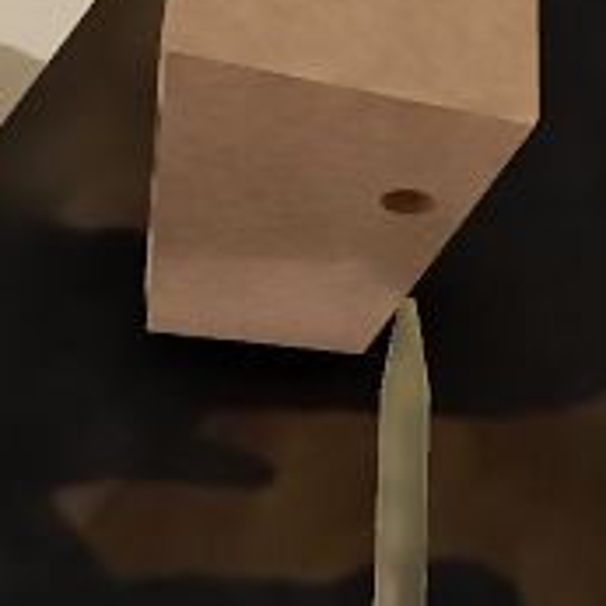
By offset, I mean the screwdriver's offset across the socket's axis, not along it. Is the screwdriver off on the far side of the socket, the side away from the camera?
Yes
